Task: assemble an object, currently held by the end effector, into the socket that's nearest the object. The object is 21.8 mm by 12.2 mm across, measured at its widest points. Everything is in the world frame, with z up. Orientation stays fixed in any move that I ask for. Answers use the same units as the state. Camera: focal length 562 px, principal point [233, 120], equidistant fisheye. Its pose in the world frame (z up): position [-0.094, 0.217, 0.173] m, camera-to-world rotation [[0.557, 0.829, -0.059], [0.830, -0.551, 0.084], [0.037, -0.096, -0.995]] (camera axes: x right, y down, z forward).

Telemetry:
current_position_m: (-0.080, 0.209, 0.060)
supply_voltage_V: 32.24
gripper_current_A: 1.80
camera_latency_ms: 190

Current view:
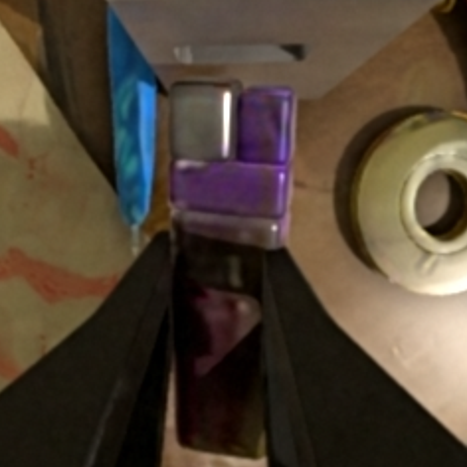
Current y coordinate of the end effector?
0.209 m
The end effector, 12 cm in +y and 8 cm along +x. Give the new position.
(0.000, 0.329, 0.060)
